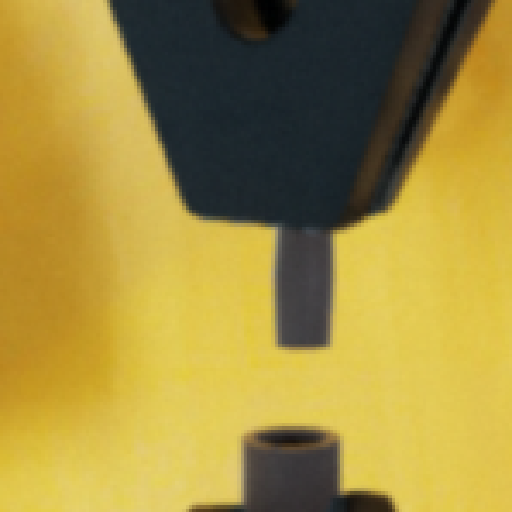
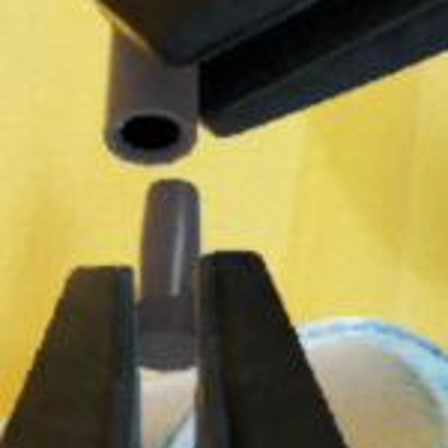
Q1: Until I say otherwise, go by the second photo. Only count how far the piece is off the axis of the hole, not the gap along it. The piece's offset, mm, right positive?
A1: 2.2 mm
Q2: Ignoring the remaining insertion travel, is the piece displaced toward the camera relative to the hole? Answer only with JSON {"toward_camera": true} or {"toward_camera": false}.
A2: {"toward_camera": true}
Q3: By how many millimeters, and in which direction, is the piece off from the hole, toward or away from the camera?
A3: 2.2 mm toward the camera
